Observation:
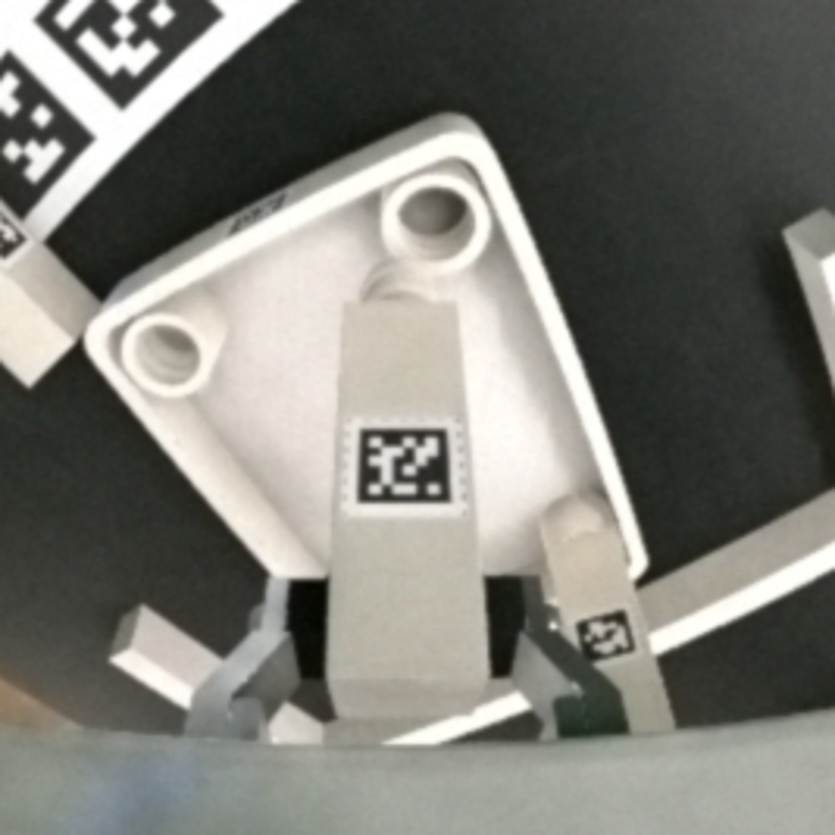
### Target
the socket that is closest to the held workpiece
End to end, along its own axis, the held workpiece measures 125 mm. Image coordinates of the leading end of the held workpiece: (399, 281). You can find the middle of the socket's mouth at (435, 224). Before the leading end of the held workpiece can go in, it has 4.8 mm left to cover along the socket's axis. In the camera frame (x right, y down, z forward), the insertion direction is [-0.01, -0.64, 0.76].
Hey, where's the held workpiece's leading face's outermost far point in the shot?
(402, 305)
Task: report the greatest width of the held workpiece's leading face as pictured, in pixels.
67 px
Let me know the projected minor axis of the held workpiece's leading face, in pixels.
50 px
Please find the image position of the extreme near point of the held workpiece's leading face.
(395, 255)
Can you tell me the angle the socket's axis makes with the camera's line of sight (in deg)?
20 degrees
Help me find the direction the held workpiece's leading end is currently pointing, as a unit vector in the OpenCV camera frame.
[-0.01, -0.83, 0.55]
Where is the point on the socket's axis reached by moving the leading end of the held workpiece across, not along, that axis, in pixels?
(436, 229)
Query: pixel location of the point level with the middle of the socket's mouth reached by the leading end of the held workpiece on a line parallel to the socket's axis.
(399, 275)
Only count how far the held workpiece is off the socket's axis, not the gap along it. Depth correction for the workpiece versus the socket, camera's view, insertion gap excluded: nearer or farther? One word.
nearer
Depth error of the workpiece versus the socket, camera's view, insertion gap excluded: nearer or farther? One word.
farther
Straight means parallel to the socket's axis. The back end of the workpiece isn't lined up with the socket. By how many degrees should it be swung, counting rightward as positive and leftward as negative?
+2°
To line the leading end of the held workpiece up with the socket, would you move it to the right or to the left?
right
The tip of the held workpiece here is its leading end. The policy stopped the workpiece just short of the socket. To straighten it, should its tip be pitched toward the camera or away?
Its tip should be pitched away from the camera.
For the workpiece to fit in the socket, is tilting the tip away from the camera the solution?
Yes
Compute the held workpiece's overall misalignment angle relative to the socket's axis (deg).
16 degrees
